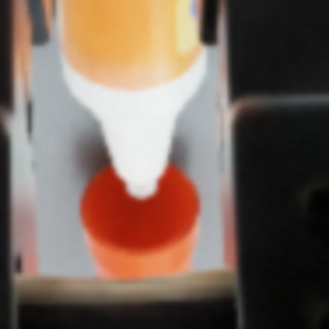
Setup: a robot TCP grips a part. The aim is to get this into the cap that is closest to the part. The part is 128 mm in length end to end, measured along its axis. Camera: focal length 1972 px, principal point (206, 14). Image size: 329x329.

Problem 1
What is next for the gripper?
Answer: It's lined up and straight, so push it straight in.
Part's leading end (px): (141, 189)
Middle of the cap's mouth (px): (139, 205)
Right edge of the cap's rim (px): (192, 201)
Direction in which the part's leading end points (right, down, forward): [0.01, 0.66, 0.75]
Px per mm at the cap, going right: 8.3
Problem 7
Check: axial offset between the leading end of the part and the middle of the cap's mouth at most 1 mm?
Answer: Yes
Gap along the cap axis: 0.6 mm
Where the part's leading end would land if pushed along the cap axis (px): (142, 192)
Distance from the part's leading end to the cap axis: 1.9 mm
